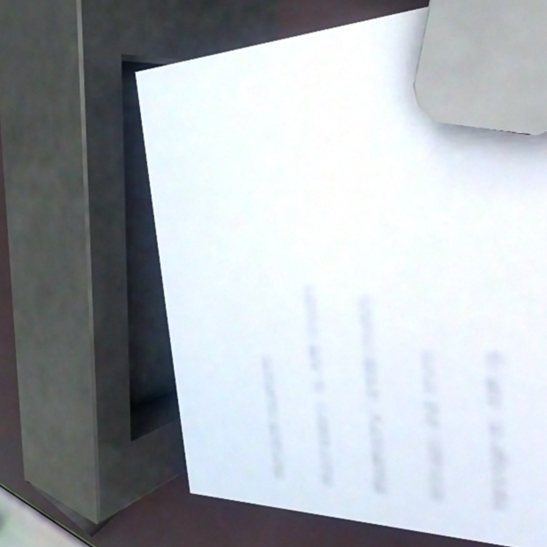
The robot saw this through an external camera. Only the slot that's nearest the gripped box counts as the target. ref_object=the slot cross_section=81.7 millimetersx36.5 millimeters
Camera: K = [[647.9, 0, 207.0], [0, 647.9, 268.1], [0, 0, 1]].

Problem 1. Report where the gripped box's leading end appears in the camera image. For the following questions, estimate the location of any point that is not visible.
(208, 275)
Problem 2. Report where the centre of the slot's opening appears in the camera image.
(186, 248)
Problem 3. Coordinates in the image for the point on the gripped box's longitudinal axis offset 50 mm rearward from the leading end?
(467, 267)
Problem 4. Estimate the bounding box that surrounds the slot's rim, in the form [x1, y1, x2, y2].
[121, 53, 238, 442]
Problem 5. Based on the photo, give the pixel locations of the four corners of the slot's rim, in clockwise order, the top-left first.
(121, 53), (238, 65), (233, 390), (130, 442)
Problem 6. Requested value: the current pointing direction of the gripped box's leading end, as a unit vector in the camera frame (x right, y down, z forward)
[-0.87, 0.03, 0.50]
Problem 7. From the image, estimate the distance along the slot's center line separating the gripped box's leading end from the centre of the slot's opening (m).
0.0135 m
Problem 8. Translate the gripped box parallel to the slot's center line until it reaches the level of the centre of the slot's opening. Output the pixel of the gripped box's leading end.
(161, 265)
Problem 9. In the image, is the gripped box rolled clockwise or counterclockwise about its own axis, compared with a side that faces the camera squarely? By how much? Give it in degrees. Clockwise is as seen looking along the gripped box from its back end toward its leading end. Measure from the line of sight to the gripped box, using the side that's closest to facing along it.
counterclockwise, 10°
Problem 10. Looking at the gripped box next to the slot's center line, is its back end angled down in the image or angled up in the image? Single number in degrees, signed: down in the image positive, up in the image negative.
-12
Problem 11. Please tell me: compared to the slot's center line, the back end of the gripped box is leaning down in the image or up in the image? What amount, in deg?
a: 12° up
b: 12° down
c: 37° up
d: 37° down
a
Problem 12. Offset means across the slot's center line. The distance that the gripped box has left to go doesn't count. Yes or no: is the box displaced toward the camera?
Yes
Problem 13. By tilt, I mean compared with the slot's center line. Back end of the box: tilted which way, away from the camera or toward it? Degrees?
Away from the camera, 9°
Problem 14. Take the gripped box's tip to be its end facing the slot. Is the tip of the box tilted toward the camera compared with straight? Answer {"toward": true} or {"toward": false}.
{"toward": true}
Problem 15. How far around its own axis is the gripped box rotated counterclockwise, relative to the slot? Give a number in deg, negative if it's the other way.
0
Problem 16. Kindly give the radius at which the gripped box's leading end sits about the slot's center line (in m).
0.0083 m
